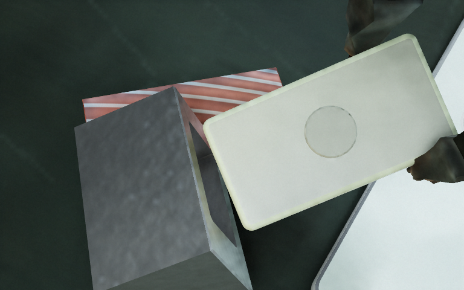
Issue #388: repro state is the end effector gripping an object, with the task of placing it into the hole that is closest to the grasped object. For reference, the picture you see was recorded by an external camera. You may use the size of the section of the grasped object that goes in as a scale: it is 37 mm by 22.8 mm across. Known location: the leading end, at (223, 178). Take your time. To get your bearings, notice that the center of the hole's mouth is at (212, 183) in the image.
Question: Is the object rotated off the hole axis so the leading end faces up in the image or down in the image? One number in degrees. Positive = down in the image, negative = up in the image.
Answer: +0.7
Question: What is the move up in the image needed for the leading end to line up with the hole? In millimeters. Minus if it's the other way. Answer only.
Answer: -0.3
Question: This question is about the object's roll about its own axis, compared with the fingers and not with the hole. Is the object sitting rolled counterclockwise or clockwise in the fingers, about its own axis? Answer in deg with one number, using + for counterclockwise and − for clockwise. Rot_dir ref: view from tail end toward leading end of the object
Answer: +12.9
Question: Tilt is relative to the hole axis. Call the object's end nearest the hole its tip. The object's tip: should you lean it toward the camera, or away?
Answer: away
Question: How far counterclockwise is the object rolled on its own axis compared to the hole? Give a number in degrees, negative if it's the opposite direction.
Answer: +29.3
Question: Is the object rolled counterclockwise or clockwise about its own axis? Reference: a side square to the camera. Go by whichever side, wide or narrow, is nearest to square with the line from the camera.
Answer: clockwise
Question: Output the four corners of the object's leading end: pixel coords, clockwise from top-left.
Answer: (199, 122), (206, 130), (245, 229), (243, 232)
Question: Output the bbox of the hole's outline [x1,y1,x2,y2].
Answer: [187, 119, 237, 249]
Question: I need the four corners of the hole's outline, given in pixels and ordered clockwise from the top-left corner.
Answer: (187, 119), (213, 153), (237, 249), (211, 219)
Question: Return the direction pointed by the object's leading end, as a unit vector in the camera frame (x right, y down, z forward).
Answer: [-0.93, 0.37, 0.01]
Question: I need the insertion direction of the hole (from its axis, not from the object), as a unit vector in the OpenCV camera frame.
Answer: [-0.92, 0.36, 0.16]
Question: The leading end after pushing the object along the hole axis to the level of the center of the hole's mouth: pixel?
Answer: (212, 183)
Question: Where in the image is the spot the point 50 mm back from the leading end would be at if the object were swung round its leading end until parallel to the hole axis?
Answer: (373, 120)
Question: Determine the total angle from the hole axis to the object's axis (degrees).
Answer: 8.4°
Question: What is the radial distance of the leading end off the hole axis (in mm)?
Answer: 0.5 mm
